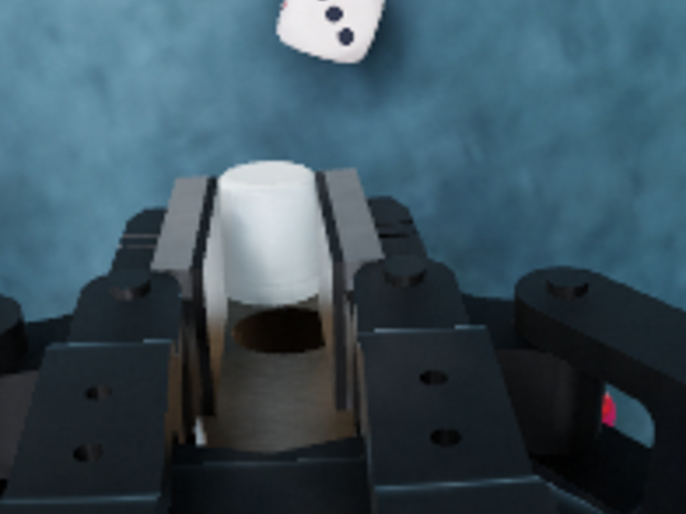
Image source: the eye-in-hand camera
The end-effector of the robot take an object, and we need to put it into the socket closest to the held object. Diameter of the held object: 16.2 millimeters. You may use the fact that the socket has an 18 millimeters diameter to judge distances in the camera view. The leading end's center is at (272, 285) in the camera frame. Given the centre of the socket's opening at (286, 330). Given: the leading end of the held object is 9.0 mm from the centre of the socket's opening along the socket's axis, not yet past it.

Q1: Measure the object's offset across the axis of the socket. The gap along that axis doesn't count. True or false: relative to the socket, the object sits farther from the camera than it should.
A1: False
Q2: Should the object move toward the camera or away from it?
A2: away
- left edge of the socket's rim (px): (231, 332)
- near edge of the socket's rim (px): (288, 354)
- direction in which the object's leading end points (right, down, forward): [0.04, 0.98, 0.21]
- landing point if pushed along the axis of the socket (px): (275, 336)
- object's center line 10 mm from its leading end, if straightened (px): (269, 226)
